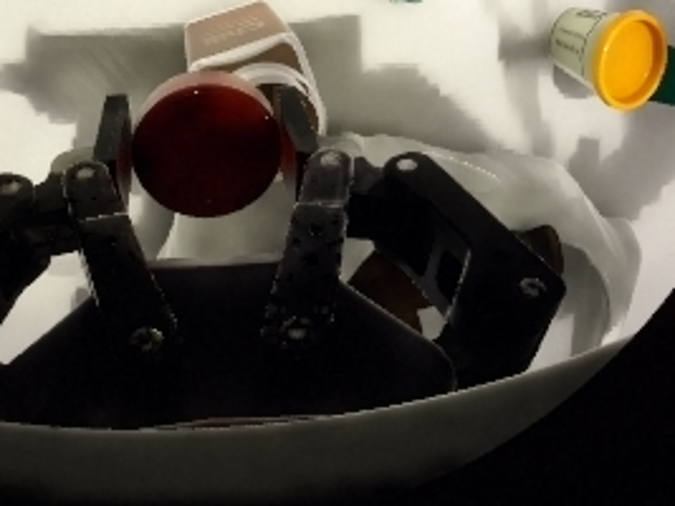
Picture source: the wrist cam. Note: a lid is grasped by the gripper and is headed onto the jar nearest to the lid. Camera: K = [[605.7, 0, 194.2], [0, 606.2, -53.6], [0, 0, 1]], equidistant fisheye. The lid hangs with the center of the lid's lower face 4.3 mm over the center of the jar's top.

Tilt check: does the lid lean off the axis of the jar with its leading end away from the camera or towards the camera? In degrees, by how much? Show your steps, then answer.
Leading end at (205, 136)
10 mm back along its center line: (206, 149)
If it were straight, that would be at (207, 148)
The difference has a component of 0.5 px away from the camera
At about 3.06 px/mm, that's 0.5 / 3.06 = 0.2 mm
Its back end leans asin(0.2 / 10) = 1° that way, so its leading end points towards the camera
=> 1 deg towards
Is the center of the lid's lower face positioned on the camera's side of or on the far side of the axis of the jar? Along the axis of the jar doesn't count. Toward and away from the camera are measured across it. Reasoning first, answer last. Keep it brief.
Leading end at (205, 136), jar at (269, 130)
Gap along the axis ≈ 4.3 mm
Pushed straight on, it lands at (204, 130)
Its miss has a component of 16.5 px towards the camera
Scale that way ≈ 2.86 px/mm
Offset = 16.5 / 2.86 = 5.8 mm
=> Camera's side
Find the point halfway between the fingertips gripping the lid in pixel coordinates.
(203, 113)
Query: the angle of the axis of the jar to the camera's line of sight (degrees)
24
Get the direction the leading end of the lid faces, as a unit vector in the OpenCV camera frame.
[-0.02, -0.10, 1.00]
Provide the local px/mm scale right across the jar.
3.1
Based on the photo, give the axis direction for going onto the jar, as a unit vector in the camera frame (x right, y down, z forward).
[-0.03, -0.08, 1.00]
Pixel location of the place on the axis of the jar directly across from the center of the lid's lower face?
(271, 135)
